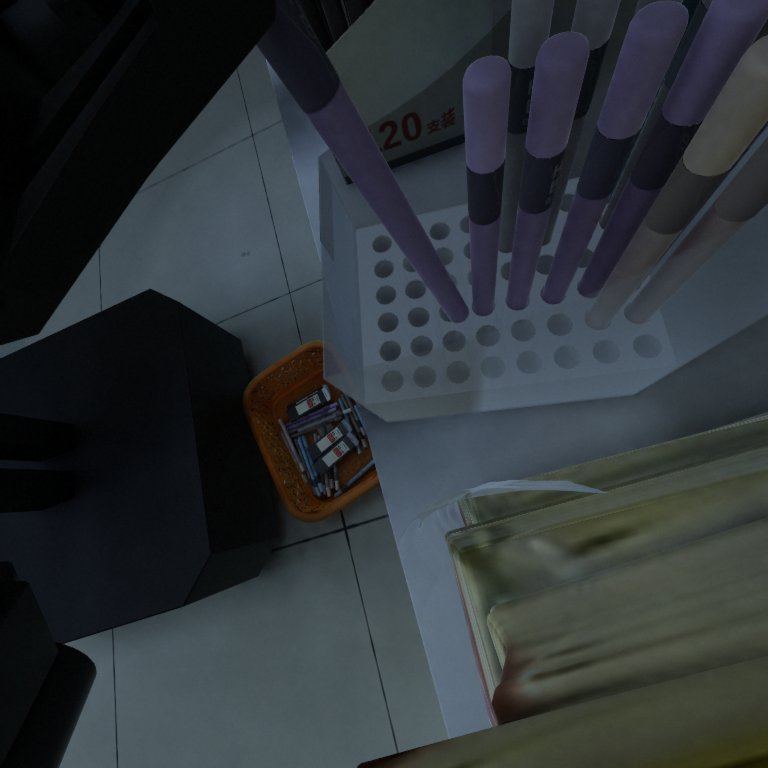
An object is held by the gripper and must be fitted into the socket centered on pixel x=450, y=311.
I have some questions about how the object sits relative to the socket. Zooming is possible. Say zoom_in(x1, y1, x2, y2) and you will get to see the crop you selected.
zoom_in(420, 270, 520, 370)
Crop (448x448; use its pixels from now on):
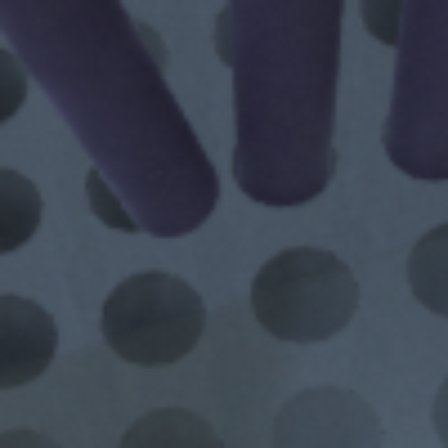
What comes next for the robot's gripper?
Tilt the object's tail end 12° right, pivoting on its bottom. Move the object 3.5 mm left and 4.0 mm away from the camera. Then guide it straight in.
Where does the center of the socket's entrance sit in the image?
[135, 184]
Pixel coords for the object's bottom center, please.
[176, 200]
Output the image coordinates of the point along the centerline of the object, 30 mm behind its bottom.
[74, 38]
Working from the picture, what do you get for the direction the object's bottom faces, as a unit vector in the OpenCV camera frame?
[0.44, 0.25, 0.86]
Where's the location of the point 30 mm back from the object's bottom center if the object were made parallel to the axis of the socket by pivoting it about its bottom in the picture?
[154, 28]
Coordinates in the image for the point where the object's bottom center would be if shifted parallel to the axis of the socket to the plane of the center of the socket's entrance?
[178, 215]
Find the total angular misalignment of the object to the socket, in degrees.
12°
